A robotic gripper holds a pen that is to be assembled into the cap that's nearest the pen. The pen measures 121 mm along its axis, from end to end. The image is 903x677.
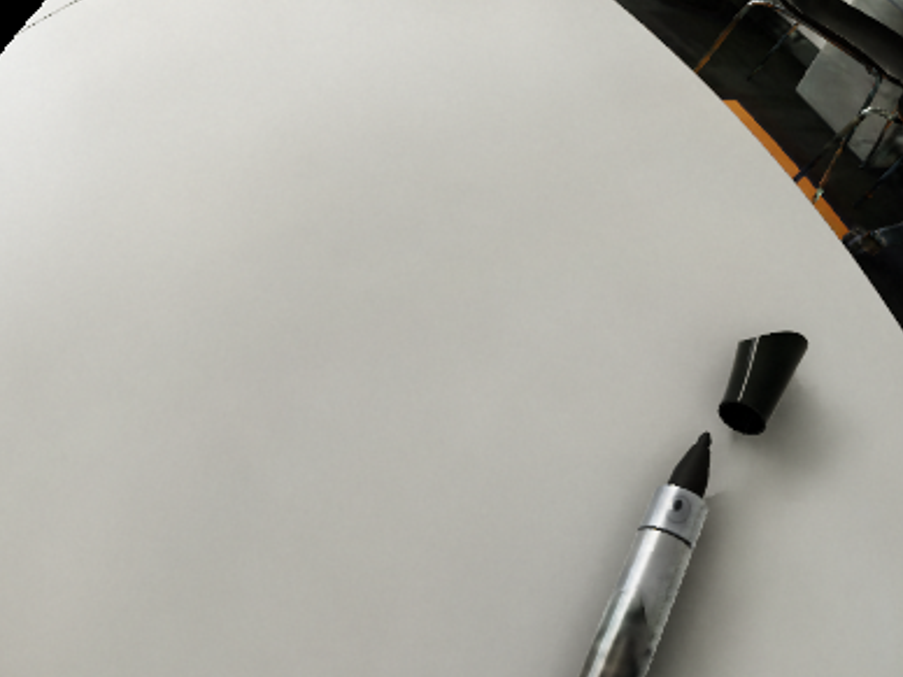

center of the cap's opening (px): (741, 417)
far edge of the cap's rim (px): (735, 429)
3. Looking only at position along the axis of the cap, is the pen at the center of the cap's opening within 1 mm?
no
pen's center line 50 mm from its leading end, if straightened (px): (630, 580)
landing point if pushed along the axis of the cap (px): (722, 404)
